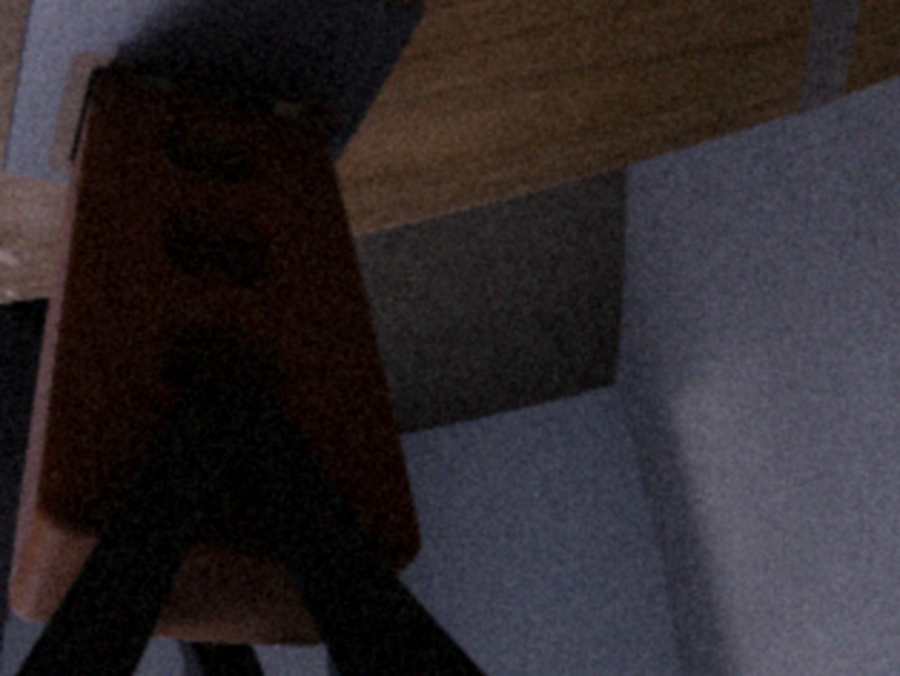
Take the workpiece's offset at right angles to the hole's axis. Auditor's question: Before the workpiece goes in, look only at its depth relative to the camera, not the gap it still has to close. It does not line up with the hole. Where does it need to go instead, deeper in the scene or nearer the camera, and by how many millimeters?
Deeper in the scene, 1.7 mm
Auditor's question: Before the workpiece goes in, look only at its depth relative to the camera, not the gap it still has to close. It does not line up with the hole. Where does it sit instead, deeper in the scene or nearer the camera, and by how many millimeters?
Nearer the camera, 1.7 mm
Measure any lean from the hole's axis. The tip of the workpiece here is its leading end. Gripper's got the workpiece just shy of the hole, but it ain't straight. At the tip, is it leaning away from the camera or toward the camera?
Away
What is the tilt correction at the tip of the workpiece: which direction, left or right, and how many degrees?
Right, 2.0°
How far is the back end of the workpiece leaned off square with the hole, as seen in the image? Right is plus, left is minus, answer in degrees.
2.0°
